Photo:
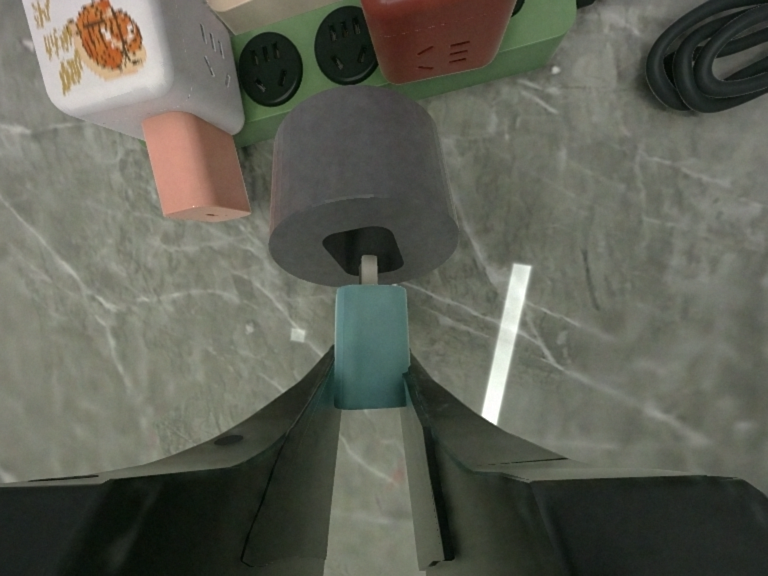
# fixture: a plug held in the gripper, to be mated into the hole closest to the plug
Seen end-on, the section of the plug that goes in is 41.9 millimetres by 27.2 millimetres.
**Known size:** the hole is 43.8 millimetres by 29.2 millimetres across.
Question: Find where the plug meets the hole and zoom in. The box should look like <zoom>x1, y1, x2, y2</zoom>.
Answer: <zoom>210, 220, 510, 520</zoom>
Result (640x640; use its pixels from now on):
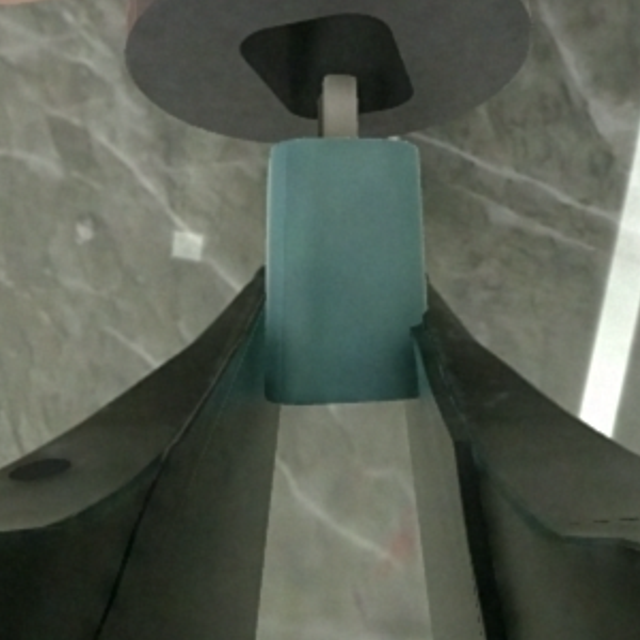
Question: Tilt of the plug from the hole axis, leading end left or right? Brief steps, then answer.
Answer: Leading end at (335, 86)
50 mm back along its center line: (339, 339)
If it were straight, that would be at (354, 337)
The difference has a component of 15.5 px left
At about 5.47 px/mm, that's 15.5 / 5.47 = 2.8 mm
Its tail end leans asin(2.8 / 50) = 3° that way, so its leading end points right
So: Right
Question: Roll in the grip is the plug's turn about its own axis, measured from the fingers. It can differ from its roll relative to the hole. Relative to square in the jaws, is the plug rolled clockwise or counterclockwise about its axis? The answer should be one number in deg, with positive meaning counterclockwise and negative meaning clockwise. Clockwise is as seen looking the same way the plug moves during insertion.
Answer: -8
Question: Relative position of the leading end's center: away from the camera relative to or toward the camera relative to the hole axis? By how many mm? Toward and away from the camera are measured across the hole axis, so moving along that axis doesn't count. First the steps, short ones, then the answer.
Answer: Leading end at (335, 86), hole at (334, 74)
Gap along the axis ≈ 2.7 mm
Pushed straight in, it lands at (335, 74)
Its miss has a component of 0.3 px toward the camera
Scale that way ≈ 2.24 px/mm
Offset = 0.3 / 2.24 = 0.1 mm
So: Toward, 0.1 mm
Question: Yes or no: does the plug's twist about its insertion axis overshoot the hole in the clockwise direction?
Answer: Yes
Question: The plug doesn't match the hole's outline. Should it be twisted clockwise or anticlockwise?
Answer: anticlockwise
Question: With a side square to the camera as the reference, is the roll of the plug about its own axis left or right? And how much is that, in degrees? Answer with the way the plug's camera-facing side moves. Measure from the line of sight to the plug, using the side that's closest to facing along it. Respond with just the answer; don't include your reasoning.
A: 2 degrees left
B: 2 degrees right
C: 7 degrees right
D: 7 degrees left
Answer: C
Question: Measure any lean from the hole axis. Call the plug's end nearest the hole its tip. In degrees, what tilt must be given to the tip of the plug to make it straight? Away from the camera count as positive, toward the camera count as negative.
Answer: +8°
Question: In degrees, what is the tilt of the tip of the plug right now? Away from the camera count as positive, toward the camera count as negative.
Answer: -8°
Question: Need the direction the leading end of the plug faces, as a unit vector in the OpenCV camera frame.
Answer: [-0.02, -0.97, 0.23]
